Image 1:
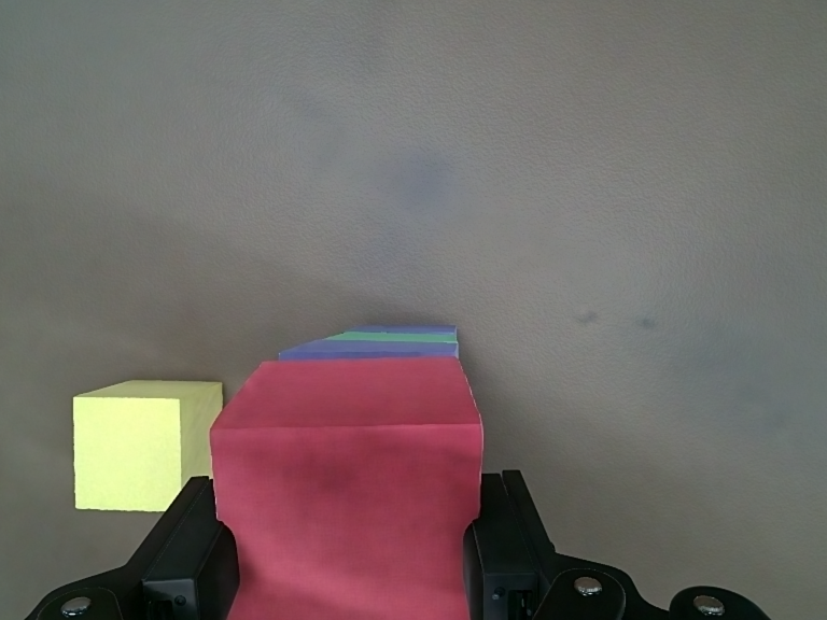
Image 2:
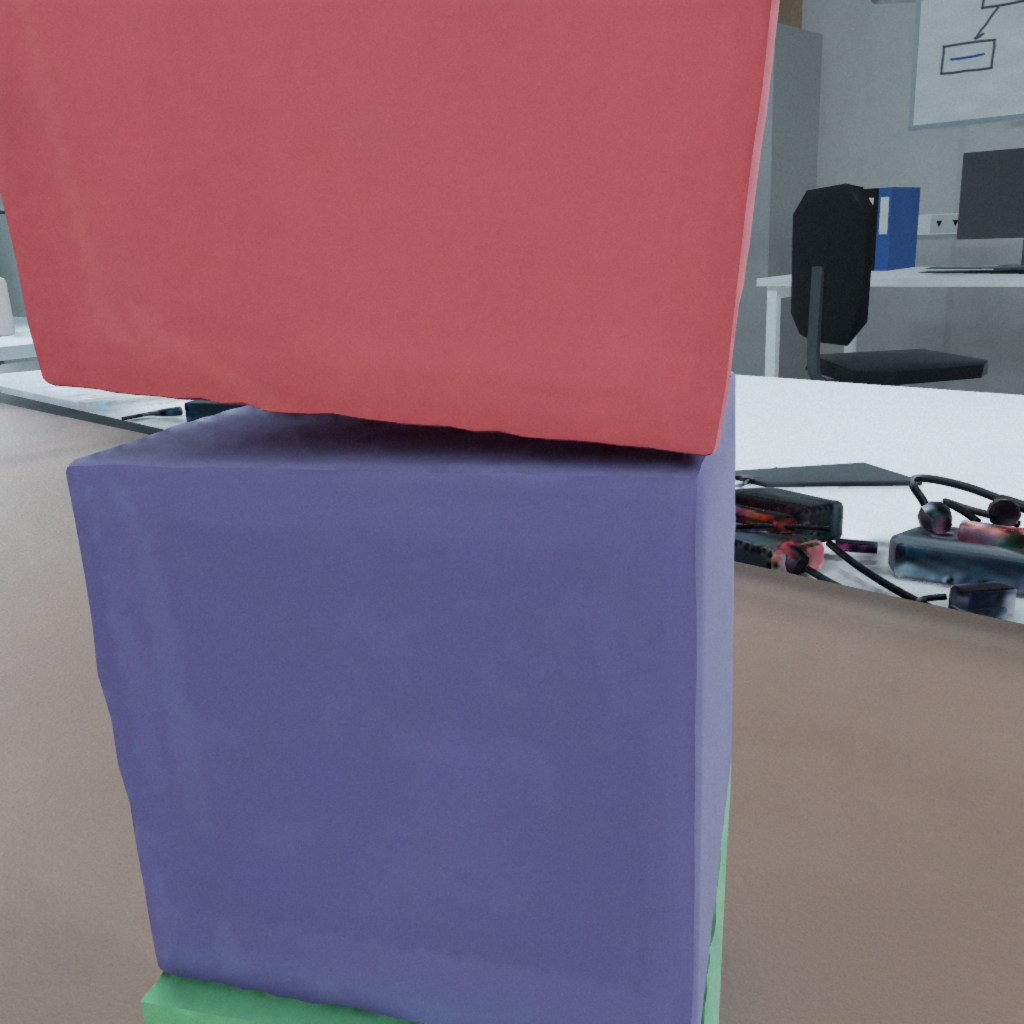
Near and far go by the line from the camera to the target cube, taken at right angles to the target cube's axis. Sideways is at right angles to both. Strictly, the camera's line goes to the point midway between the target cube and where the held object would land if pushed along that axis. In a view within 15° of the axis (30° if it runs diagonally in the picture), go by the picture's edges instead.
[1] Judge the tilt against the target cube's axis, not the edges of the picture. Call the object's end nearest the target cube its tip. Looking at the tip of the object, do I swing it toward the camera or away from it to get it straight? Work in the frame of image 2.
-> Toward
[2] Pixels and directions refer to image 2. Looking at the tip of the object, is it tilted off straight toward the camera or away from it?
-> Away
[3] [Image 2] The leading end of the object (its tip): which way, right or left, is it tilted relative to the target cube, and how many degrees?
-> Left, 3°
